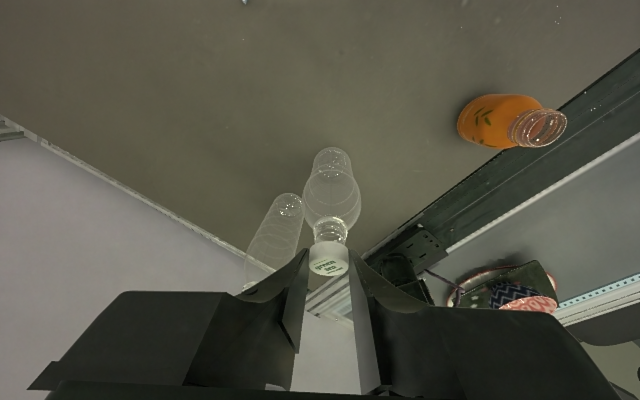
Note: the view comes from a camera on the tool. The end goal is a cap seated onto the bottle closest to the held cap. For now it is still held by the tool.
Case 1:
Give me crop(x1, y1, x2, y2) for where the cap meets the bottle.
crop(270, 180, 370, 280)
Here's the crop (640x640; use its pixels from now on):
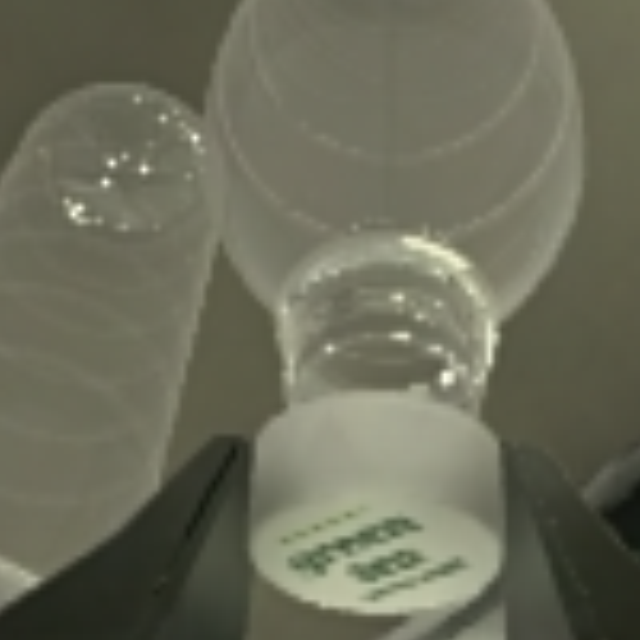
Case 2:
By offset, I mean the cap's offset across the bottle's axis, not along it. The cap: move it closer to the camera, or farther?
Farther
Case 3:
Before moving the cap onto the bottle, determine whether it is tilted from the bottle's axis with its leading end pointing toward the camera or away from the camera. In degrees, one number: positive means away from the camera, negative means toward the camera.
-15
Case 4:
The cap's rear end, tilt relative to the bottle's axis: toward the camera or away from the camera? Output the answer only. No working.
Away
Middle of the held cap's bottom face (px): (376, 461)
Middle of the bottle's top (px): (384, 406)
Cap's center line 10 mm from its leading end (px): (375, 538)
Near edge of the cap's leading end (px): (379, 390)
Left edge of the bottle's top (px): (289, 402)
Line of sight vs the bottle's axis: 42°
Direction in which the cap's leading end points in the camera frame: [0.05, -0.69, 0.72]
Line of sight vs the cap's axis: 59°
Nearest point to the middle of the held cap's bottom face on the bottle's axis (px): (382, 475)
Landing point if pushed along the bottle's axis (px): (379, 393)
